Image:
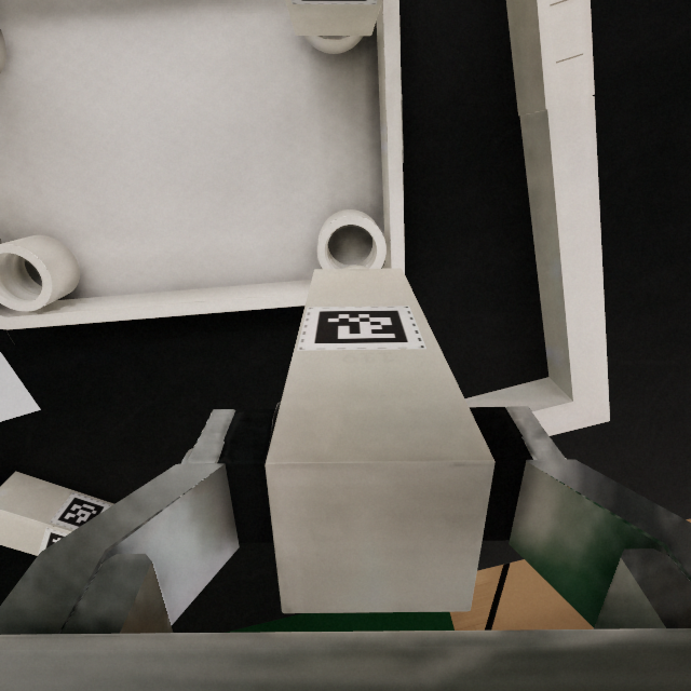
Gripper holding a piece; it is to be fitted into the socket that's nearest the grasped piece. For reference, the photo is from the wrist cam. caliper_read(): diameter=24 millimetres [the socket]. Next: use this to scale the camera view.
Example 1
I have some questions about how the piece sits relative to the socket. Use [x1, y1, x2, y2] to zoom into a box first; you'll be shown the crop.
[220, 170, 460, 410]
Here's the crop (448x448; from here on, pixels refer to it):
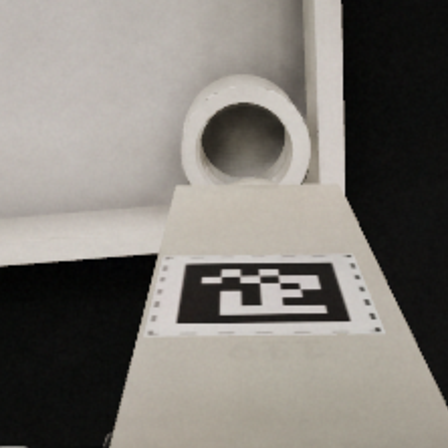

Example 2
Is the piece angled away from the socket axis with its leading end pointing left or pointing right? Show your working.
Leading end at [254, 221]
50 mm back along its center line: [261, 312]
If it were straight, that would be at [270, 307]
The difference has a component of 8.2 px left
At about 6.16 px/mm, that's 8.2 / 6.16 = 1.3 mm
Its tail end leans asin(1.3 / 50) = 1° that way, so its leading end points right
Answer: right

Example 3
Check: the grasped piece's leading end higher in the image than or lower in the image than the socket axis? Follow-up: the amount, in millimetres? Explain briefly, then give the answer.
Leading end at [254, 221], socket at [244, 151]
Gap along the axis ≈ 32.7 mm
Pushed straight in, it lands at [247, 186]
Its miss has a component of 34.5 px down in the image
Scale that way ≈ 3.9 px/mm
Offset = 34.5 / 3.9 = 8.8 mm
Answer: 8.8 mm lower

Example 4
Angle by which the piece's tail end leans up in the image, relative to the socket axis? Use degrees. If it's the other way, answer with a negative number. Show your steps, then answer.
Leading end at [254, 221]
50 mm back along its center line: [261, 312]
If it were straight, that would be at [270, 307]
The difference has a component of 4.7 px down in the image
At about 5.68 px/mm, that's 4.7 / 5.68 = 0.8 mm
Its tail end leans asin(0.8 / 50) = 1° that way, so its leading end points up in the image
Answer: -1
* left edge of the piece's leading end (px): [208, 221]
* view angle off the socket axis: 11°
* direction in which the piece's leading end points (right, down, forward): [0.00, -0.41, 0.91]
